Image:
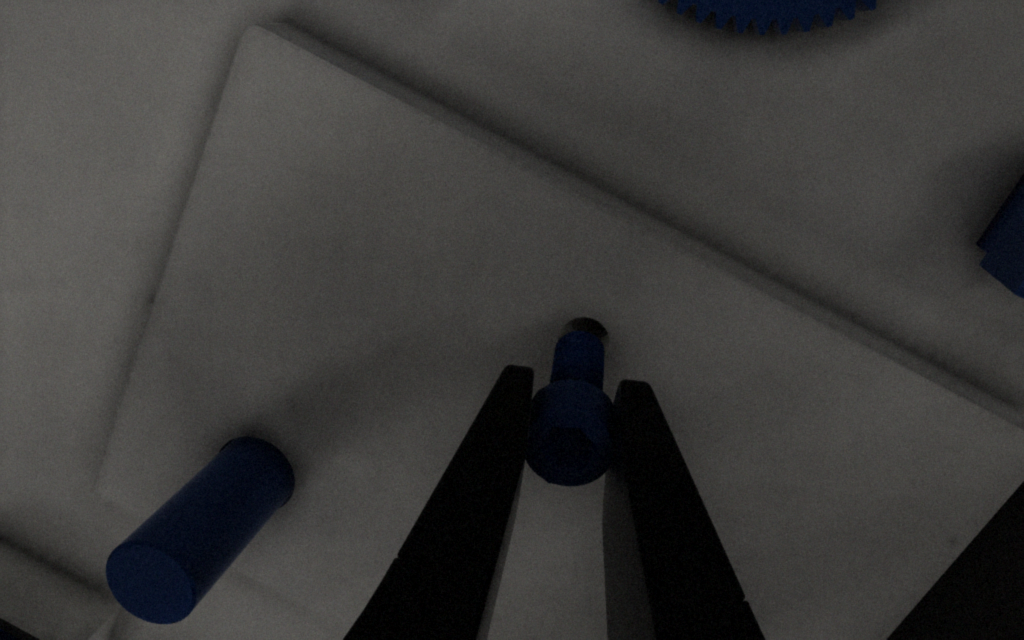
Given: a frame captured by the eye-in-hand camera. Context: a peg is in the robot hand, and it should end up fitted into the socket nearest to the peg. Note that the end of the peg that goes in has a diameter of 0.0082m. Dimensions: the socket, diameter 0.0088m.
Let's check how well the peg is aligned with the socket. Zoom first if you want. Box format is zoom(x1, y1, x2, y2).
zoom(480, 250, 720, 490)
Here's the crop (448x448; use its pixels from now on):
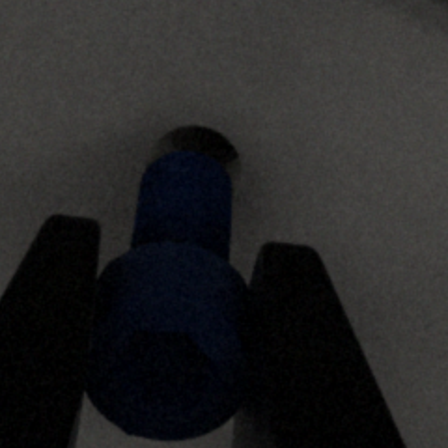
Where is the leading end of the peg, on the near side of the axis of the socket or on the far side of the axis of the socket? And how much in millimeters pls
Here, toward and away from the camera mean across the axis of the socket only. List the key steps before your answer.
Leading end at (186, 188), socket at (194, 171)
Gap along the axis ≈ 9.0 mm
Pushed straight in, it lands at (197, 154)
Its miss has a component of 18.0 px to the near side
Scale that way ≈ 10.01 px/mm
Offset = 18.0 / 10.01 = 1.8 mm
So: Near side, 1.8 mm
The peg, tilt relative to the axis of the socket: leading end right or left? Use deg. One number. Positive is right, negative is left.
-6
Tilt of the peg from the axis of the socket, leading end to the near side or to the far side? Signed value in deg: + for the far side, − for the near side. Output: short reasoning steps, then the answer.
Leading end at (186, 188)
20 mm back along its center line: (173, 306)
If it were straight, that would be at (155, 281)
The difference has a component of 18.7 px to the far side
At about 11.8 px/mm, that's 18.7 / 11.8 = 1.6 mm
Its rear end leans asin(1.6 / 20) = 5° that way, so its leading end points to the near side
So: -5
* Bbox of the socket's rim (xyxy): [146, 127, 241, 215]
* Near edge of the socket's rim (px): (208, 129)
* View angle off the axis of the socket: 21°
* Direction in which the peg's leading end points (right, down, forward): [0.12, -0.42, 0.90]
